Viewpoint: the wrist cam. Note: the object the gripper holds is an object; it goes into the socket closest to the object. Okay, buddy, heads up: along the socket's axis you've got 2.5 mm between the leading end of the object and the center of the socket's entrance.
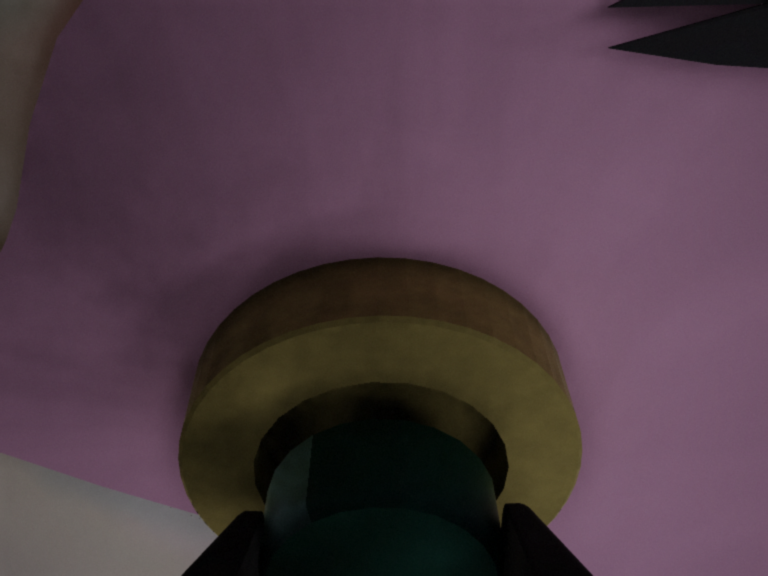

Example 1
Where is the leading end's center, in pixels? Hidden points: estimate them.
[381, 506]
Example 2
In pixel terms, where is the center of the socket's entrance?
[381, 475]
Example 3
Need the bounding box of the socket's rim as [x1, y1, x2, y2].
[253, 382, 508, 552]
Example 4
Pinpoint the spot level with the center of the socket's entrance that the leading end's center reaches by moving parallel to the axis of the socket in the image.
[381, 493]
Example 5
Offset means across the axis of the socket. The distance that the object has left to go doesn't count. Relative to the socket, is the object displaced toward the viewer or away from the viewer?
Away from the viewer
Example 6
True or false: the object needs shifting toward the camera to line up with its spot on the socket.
True
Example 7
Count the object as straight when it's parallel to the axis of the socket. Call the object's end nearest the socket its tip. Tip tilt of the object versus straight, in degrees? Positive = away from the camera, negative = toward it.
+5°
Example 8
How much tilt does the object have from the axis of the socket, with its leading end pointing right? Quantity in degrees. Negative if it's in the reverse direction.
+1
